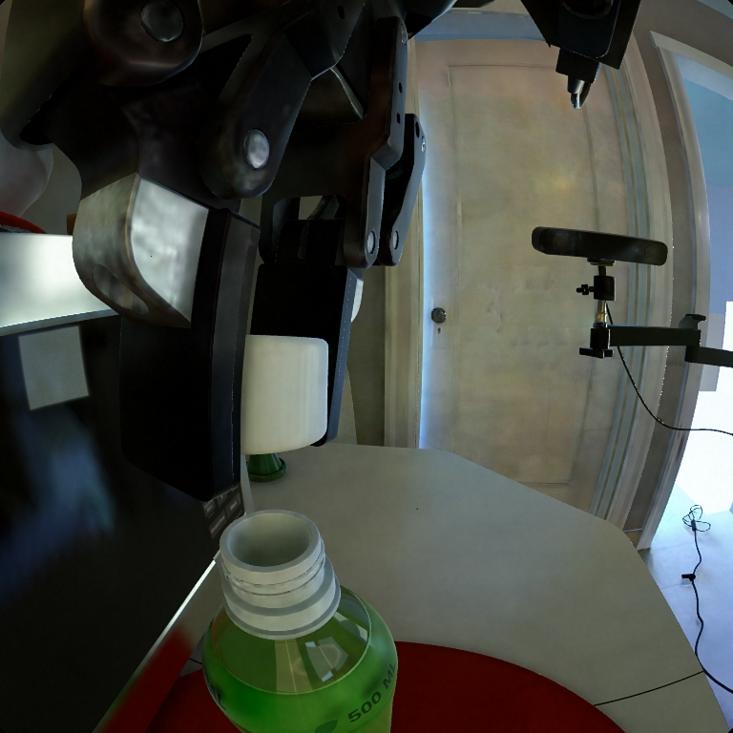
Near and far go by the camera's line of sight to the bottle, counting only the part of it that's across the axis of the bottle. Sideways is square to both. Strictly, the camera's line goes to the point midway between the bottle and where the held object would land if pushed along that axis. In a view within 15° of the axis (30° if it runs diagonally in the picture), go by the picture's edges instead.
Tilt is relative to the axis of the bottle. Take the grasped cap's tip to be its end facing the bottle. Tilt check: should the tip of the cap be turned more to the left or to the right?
right

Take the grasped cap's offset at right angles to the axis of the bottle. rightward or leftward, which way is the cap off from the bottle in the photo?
leftward

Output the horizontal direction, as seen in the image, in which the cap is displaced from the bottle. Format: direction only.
left

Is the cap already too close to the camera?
Yes

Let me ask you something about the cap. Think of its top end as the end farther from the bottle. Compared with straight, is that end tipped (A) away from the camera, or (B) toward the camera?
A

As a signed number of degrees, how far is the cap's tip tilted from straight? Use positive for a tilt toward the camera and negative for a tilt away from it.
+7.7°

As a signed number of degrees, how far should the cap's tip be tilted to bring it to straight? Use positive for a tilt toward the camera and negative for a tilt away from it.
-7.7°
